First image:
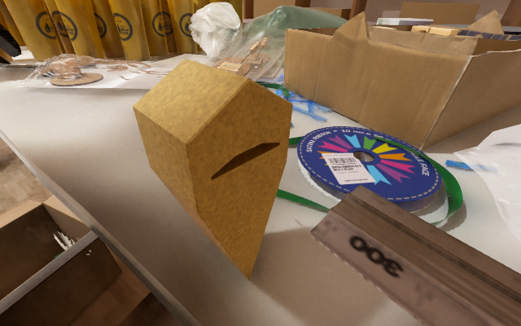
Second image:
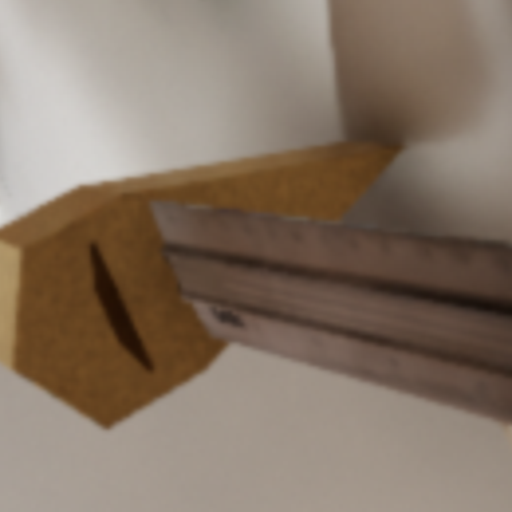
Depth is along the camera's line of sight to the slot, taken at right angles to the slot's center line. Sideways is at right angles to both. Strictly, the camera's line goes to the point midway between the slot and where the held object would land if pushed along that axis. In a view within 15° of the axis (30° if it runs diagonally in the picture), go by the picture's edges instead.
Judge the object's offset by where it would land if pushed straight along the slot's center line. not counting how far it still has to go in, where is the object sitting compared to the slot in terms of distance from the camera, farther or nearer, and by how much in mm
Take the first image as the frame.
farther, 12.5 mm
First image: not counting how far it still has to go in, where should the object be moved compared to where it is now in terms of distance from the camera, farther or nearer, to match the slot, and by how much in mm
nearer, 12.5 mm
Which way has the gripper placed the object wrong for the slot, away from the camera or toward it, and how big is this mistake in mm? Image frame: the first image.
Away from the camera, 12.5 mm.
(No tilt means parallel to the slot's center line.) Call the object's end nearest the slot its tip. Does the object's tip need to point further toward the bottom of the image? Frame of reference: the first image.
Yes
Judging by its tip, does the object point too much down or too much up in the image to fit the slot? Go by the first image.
up
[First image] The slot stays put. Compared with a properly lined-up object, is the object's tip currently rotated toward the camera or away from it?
The tip is rotated 1.6° toward the camera.
